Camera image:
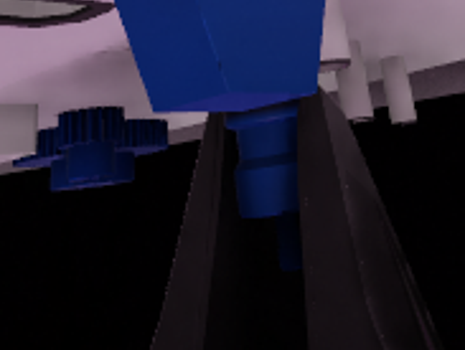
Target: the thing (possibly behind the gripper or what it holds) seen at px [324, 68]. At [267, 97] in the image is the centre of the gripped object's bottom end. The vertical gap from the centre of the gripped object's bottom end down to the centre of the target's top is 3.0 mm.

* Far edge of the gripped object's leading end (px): [269, 99]
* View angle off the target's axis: 81.8 deg
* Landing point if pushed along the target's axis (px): [265, 76]
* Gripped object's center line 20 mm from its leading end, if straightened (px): [287, 256]
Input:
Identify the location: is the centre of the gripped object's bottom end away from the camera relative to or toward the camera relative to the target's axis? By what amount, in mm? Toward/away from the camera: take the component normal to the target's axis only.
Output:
Can't tell exactly from this view: somewhere between 3 mm toward and 8 mm away. A closer look or another angle would help.
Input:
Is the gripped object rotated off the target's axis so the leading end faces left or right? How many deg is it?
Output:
Left, 1.5 deg
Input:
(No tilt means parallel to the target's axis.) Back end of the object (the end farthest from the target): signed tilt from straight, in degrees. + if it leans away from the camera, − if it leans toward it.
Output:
3.5°
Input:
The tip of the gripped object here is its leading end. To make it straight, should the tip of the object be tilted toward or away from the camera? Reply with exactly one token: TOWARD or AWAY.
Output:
AWAY
